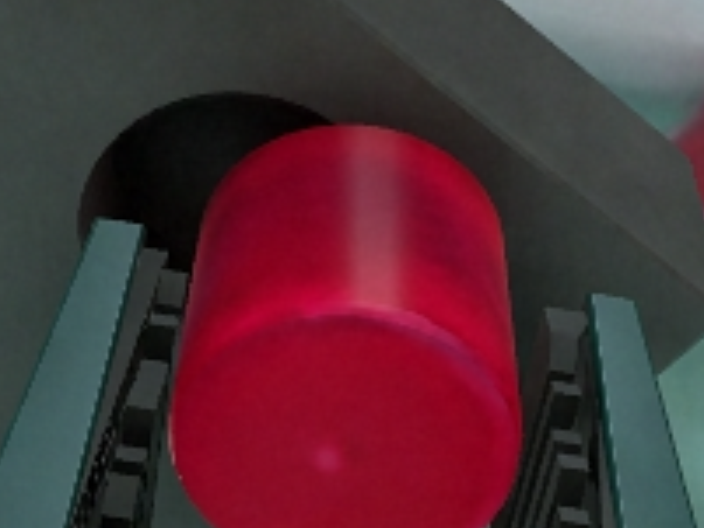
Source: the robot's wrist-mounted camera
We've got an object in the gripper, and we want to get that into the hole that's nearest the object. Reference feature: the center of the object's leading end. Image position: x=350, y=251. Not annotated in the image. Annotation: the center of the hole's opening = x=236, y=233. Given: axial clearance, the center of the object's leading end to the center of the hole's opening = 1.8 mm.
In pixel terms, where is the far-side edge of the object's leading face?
x=330, y=368
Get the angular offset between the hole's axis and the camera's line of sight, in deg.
32
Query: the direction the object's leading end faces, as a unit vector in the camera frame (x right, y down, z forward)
[0.05, -0.54, 0.84]
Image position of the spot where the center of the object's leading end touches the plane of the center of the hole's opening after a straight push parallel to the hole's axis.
x=351, y=241
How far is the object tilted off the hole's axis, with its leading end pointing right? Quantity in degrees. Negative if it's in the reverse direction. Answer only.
-1
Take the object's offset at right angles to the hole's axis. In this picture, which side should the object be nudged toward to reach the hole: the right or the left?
It should be nudged toward the left.
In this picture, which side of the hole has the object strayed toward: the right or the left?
It has strayed toward the right.
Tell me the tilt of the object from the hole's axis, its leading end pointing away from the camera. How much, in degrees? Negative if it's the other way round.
-3
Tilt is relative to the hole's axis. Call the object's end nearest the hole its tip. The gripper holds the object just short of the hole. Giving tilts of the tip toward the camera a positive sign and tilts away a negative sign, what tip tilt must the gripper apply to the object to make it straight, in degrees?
-3°
